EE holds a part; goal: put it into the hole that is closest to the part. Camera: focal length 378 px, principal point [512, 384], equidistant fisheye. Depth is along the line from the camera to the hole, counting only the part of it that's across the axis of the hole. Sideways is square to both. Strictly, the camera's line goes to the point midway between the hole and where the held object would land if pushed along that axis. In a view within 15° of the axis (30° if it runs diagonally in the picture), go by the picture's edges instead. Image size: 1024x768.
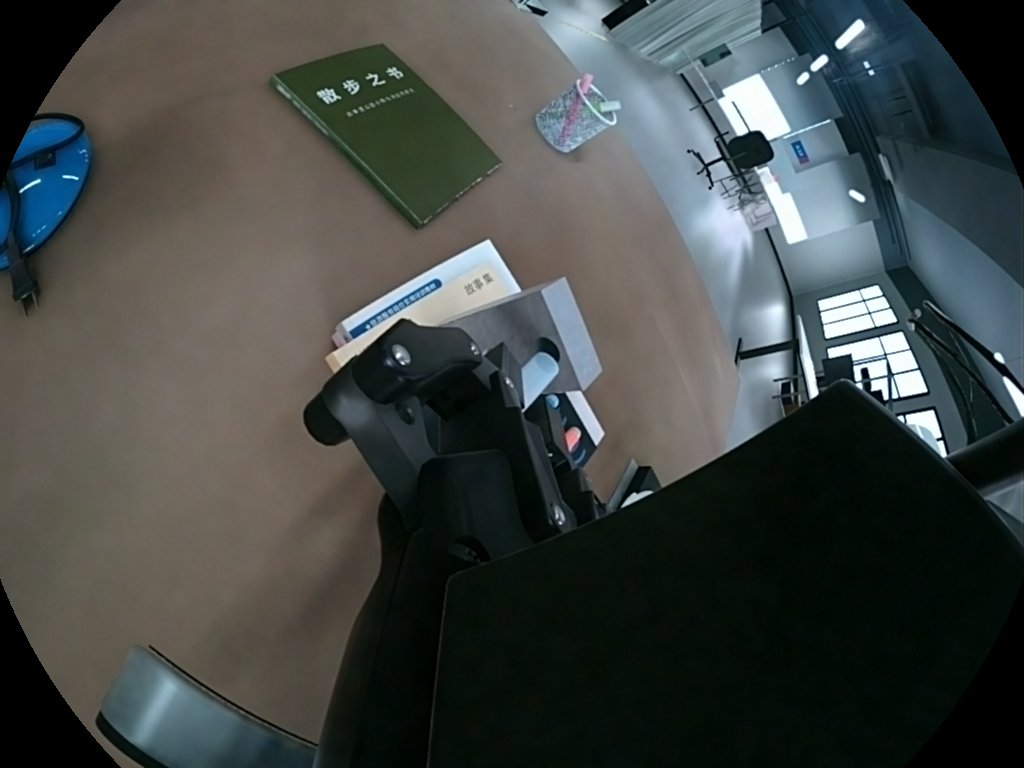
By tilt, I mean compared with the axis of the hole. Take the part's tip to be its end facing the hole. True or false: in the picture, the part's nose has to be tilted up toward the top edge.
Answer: False
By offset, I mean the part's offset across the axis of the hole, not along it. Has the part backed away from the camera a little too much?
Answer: Yes
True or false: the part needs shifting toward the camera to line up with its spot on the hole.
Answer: True
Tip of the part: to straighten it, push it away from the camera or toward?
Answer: Away
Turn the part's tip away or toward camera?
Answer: away
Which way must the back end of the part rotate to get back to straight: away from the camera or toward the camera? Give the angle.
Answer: Toward the camera, 8°
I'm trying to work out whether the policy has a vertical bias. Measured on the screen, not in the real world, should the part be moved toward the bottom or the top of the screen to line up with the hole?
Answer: Top
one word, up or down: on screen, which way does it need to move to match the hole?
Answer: up
